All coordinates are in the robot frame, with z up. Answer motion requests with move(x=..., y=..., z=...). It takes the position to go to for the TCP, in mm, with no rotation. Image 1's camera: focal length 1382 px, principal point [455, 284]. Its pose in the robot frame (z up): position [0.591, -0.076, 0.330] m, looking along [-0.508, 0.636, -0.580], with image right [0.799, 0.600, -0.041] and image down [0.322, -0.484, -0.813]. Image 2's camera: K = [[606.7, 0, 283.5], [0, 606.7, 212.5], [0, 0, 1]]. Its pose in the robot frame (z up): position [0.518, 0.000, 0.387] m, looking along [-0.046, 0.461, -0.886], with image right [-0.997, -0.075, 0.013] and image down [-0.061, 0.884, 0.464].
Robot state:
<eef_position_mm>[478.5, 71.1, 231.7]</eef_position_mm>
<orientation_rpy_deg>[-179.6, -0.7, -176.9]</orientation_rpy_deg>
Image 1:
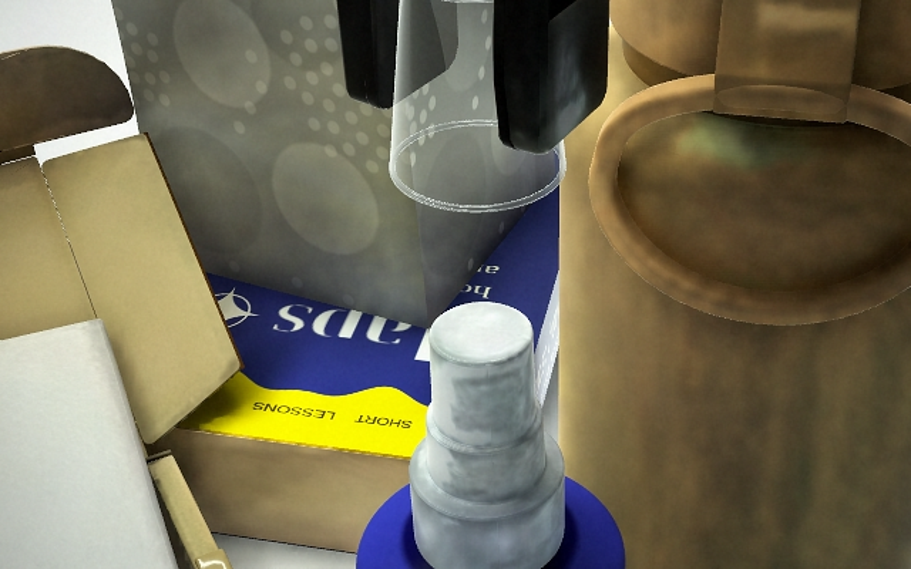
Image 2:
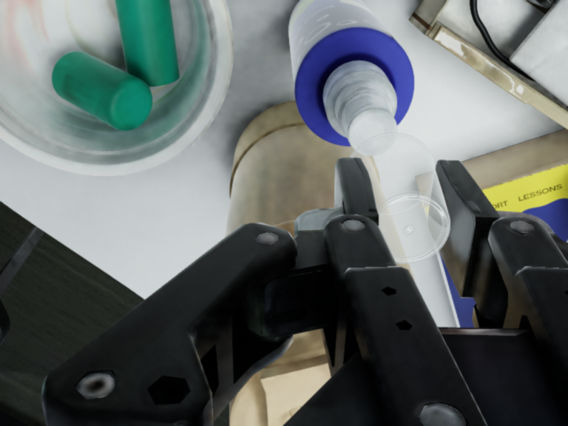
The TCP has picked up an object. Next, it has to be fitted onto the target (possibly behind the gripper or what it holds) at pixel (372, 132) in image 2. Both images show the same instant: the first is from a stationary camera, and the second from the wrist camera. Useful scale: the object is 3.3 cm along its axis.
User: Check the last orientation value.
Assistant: [-179.6, -0.7, -176.9]

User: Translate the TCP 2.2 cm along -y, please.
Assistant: move(x=478.5, y=49.1, z=231.7)

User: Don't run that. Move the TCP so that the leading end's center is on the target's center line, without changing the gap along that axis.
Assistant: move(x=479.6, y=68.9, z=231.7)
